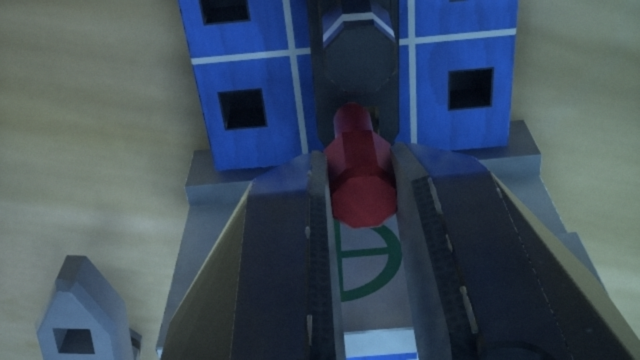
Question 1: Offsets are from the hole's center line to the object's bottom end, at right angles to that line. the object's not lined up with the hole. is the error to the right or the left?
to the left
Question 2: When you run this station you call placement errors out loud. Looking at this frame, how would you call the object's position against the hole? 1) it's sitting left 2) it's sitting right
1
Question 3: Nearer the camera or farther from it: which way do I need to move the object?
Farther from it.
